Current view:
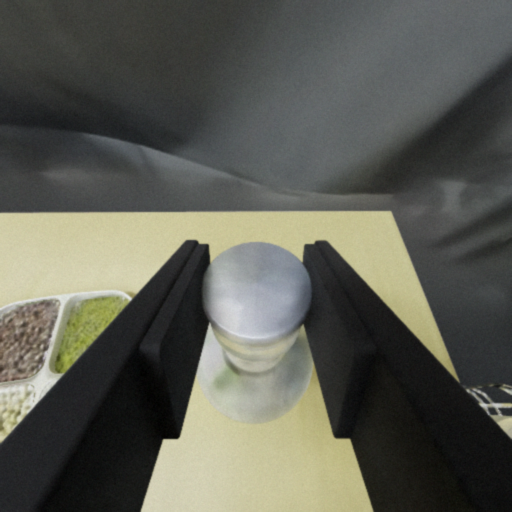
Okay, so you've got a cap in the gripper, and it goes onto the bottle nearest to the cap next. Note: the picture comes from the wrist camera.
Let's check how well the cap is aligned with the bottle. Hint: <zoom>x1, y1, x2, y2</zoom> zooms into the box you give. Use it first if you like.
<zoom>160, 240, 320, 400</zoom>
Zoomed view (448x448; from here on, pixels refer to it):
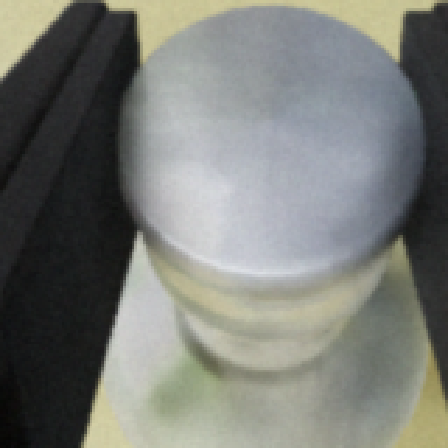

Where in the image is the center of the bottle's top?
(270, 228)

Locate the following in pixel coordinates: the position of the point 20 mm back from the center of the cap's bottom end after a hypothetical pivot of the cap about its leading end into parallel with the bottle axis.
(273, 147)

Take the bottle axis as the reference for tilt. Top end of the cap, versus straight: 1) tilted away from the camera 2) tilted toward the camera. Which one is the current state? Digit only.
1

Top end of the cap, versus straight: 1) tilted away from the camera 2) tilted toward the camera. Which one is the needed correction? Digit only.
2

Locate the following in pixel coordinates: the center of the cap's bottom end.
(269, 214)

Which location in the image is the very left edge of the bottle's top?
(159, 220)

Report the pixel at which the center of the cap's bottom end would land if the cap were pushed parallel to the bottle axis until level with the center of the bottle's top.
(268, 225)

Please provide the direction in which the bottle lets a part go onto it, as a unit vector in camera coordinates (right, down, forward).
[-0.02, 0.52, 0.85]

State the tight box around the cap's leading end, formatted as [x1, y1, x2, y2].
[146, 107, 393, 346]

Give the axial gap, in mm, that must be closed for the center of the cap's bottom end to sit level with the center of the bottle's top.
4.5 mm

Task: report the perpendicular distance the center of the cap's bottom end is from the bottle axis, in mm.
0.4 mm
